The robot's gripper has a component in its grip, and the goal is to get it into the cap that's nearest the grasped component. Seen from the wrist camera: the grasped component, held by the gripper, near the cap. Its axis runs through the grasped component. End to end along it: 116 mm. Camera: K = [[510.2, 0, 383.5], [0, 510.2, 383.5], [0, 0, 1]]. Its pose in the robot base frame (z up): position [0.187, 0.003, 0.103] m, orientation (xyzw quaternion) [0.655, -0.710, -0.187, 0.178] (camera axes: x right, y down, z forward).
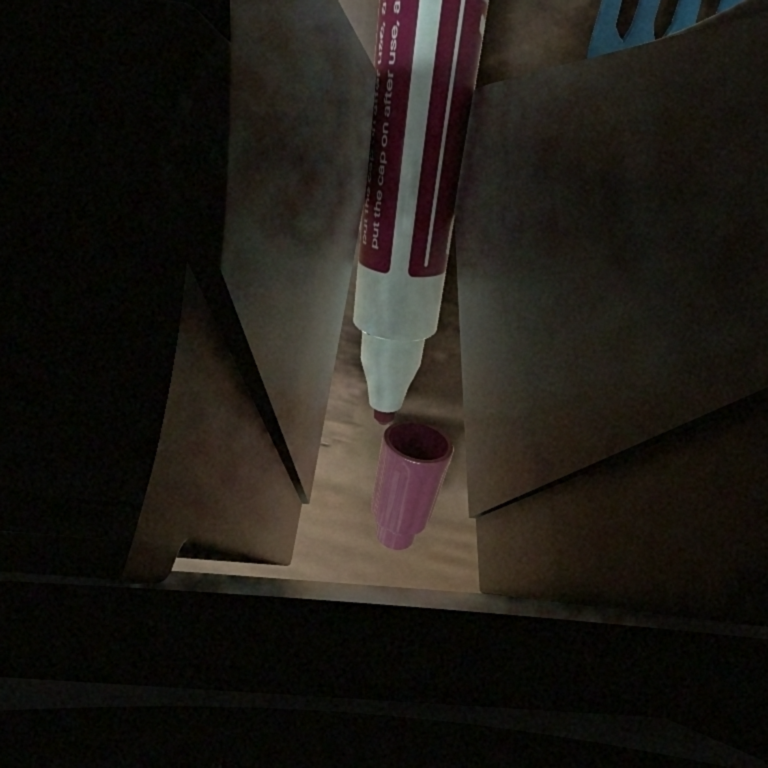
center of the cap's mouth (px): (418, 440)
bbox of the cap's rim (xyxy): [388, 423, 448, 460]
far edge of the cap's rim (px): (421, 424)
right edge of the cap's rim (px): (448, 447)
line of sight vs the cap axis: 56°
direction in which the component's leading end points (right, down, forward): [-0.10, 0.87, 0.48]
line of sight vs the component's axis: 57°
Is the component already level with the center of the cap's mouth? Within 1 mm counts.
no
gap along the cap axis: 3 mm
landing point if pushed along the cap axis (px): (380, 434)
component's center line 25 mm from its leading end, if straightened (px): (403, 322)
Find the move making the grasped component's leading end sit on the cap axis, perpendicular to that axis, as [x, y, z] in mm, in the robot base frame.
[-2.2, -8.7, 0.4]
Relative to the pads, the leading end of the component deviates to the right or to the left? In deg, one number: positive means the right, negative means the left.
+1
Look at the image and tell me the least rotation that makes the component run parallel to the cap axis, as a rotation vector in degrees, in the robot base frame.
[0, -1, -4]
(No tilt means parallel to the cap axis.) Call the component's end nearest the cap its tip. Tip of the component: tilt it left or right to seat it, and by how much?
Left by 4°
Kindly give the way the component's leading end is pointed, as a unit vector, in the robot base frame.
[-0.98, 0.18, 0.02]
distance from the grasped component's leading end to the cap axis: 9 mm
